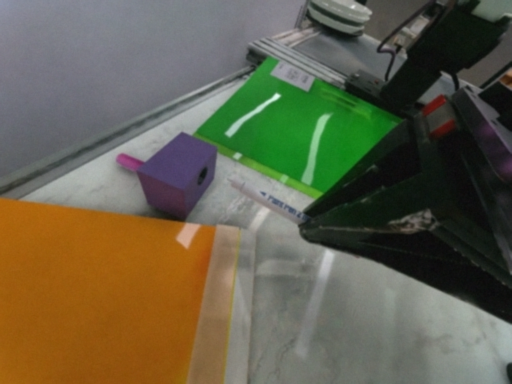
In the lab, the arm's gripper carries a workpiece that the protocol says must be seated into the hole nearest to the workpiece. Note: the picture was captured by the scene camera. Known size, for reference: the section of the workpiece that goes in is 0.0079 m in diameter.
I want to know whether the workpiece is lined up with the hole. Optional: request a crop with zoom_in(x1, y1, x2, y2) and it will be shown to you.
zoom_in(180, 110, 280, 210)
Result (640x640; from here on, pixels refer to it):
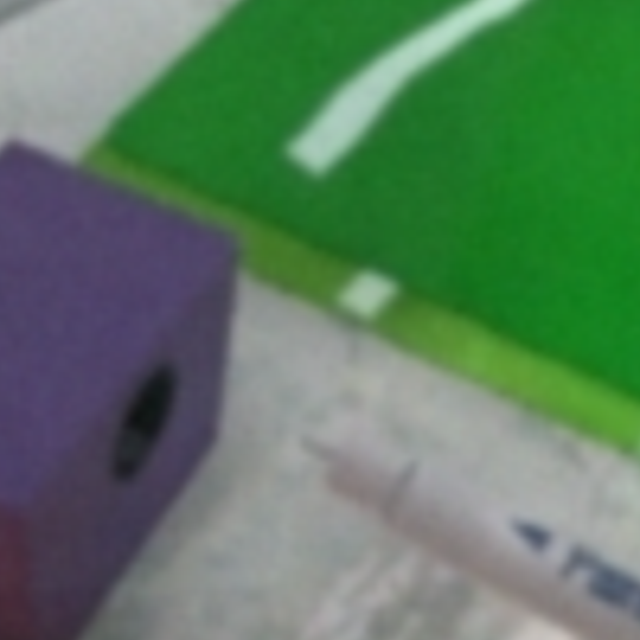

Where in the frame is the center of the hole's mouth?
(145, 422)

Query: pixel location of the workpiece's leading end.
(301, 434)

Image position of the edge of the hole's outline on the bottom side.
(123, 475)

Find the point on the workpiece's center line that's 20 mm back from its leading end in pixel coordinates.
(453, 519)

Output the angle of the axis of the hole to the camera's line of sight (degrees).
73

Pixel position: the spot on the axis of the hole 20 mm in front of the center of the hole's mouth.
(299, 488)

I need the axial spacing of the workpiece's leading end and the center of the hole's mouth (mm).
18.8

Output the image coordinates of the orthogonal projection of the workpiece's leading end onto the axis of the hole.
(290, 484)

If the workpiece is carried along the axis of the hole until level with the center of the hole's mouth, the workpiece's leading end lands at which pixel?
(149, 370)

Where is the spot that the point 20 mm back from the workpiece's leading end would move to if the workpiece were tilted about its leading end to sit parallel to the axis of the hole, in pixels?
(462, 503)

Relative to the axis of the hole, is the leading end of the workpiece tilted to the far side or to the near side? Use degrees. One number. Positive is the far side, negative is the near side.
4

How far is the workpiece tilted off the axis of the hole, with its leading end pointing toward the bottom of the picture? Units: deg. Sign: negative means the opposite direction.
-6

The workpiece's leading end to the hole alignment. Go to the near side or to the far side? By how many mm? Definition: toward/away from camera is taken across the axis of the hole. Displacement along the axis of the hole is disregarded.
Can't tell exactly from this view: somewhere between 2.0 mm to the near side and 9.0 mm to the far side. A closer look or another angle would help.

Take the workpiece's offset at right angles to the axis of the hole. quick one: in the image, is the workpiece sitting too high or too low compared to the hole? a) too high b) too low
a

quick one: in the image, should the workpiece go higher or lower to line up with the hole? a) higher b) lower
b
